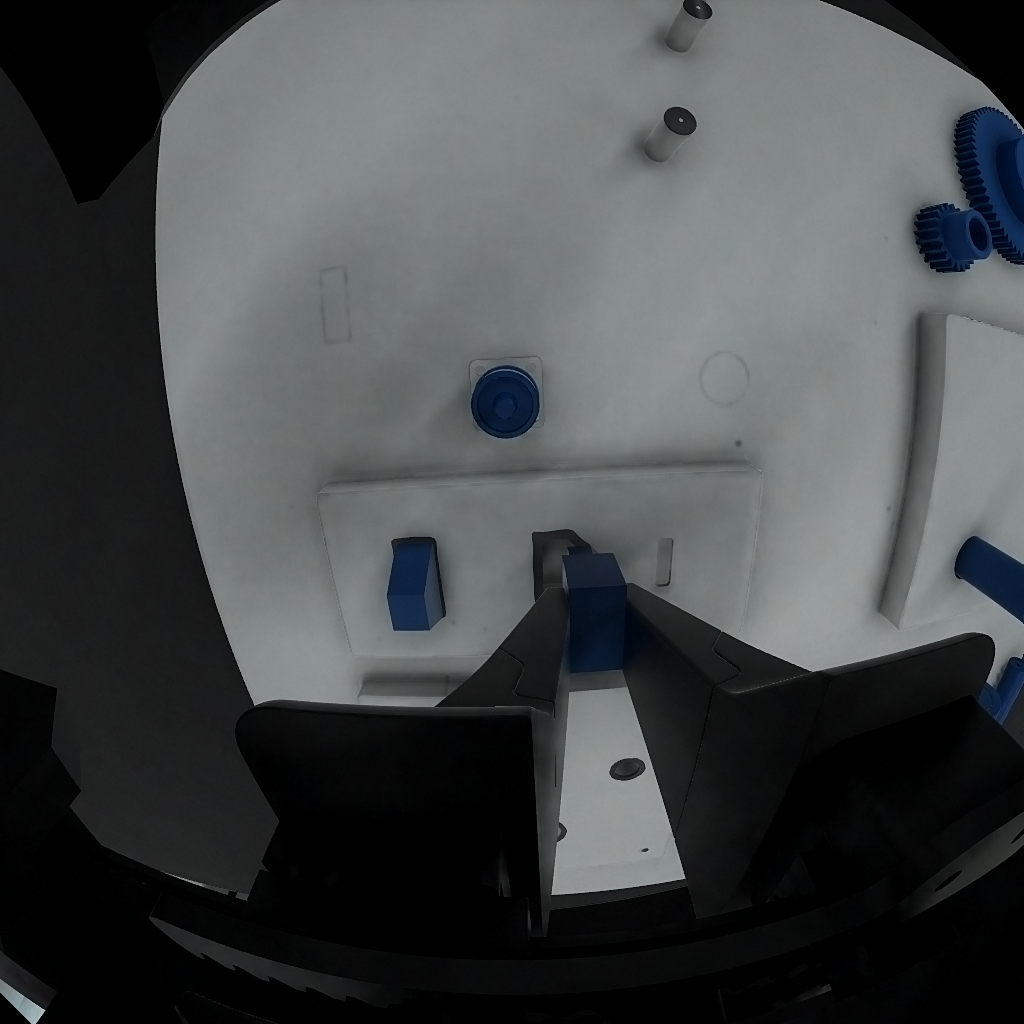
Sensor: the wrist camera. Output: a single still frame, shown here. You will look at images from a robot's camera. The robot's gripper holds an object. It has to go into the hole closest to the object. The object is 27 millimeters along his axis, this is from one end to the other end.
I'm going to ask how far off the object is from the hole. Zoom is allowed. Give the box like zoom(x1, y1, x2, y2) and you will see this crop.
zoom(510, 500, 670, 660)
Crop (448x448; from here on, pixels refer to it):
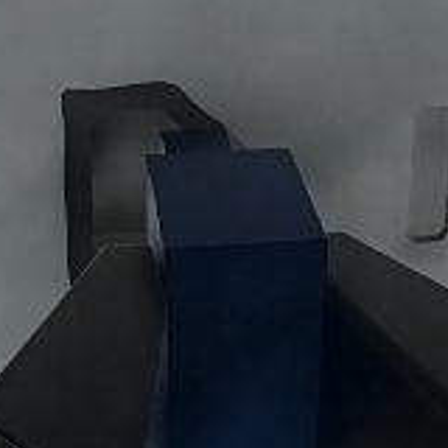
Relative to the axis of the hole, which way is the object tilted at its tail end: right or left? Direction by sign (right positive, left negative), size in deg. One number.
-1
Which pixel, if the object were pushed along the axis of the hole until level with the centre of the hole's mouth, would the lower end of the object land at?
[202, 207]
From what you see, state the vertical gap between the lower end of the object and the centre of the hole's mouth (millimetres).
1.0
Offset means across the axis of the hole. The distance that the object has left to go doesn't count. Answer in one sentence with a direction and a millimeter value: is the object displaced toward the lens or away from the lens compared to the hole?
It is displaced 1.9 mm away from the lens.
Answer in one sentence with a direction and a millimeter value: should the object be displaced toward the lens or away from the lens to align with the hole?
It should be displaced 1.9 mm toward the lens.
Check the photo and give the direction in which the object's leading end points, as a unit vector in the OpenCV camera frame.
[0.02, -0.32, 0.95]
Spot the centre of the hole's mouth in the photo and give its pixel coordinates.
[145, 202]
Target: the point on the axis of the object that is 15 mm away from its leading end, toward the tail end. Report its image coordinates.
[224, 291]
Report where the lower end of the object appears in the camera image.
[204, 212]
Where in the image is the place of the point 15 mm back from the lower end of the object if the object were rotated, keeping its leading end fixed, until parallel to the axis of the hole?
[226, 294]
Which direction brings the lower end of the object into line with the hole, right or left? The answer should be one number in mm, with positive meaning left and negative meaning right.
5.0
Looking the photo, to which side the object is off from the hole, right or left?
Right
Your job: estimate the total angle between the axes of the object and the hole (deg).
1
